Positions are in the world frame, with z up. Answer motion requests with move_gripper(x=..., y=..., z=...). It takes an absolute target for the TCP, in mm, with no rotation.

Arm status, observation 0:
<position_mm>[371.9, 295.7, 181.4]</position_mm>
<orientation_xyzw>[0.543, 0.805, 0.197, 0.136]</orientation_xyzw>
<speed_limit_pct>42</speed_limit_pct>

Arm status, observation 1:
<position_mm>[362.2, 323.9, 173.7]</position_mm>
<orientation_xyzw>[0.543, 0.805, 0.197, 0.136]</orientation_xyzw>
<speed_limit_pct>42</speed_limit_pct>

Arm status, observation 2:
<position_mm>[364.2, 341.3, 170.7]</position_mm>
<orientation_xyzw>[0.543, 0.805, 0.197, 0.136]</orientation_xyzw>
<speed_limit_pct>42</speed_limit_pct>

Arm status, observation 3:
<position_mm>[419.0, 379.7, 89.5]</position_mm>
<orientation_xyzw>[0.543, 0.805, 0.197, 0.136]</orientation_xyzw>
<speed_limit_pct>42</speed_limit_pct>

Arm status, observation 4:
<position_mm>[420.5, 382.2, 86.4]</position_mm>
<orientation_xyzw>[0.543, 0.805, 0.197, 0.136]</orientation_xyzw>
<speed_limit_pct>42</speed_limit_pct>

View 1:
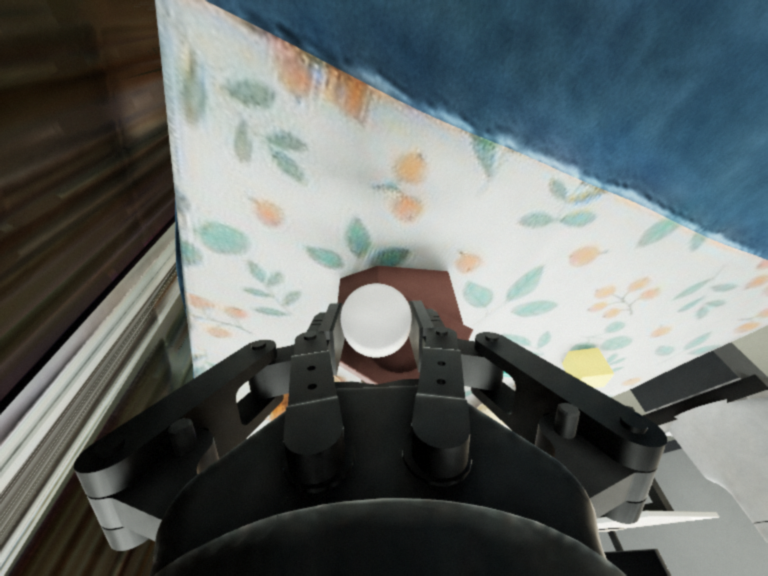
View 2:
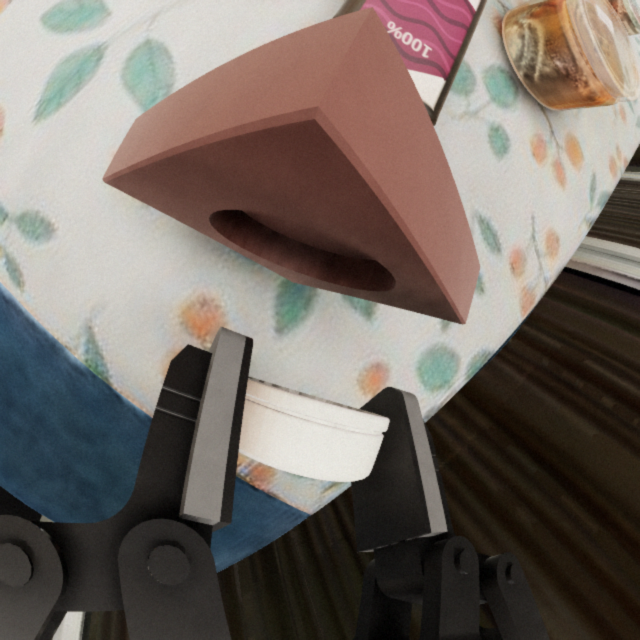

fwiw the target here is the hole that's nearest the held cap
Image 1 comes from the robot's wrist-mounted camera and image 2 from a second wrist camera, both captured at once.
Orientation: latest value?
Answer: [0.543, 0.805, 0.197, 0.136]

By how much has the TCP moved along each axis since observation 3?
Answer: [1.5, 2.5, -3.1]

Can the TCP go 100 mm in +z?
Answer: move_gripper(x=420.5, y=382.2, z=186.4)
